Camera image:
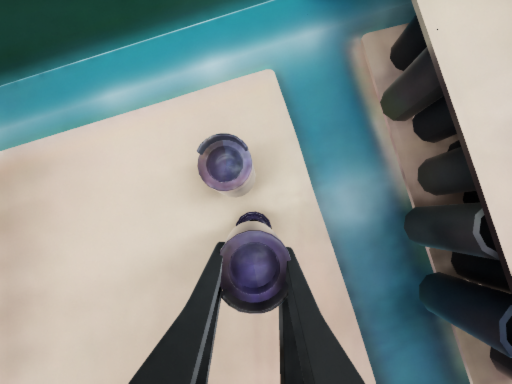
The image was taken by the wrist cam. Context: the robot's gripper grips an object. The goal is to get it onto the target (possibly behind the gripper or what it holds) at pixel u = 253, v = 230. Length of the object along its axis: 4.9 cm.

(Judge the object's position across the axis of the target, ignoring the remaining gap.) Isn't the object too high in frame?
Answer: No
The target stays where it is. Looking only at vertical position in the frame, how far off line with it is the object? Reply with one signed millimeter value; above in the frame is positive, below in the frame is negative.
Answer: -8.4 mm
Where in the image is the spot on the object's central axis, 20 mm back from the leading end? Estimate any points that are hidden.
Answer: [252, 255]
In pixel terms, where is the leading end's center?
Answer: [252, 247]
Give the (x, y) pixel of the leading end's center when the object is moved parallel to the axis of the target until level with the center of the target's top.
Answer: [253, 243]
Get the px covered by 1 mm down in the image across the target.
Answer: 1.5
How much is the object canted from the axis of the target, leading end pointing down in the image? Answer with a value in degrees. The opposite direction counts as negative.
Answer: -4
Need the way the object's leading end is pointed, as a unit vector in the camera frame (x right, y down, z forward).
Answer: [-0.04, 0.03, 1.00]
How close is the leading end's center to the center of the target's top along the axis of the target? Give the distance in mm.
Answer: Can't tell exactly when looking along the axis: about 13 to 30 mm. A look from the side would settle it.
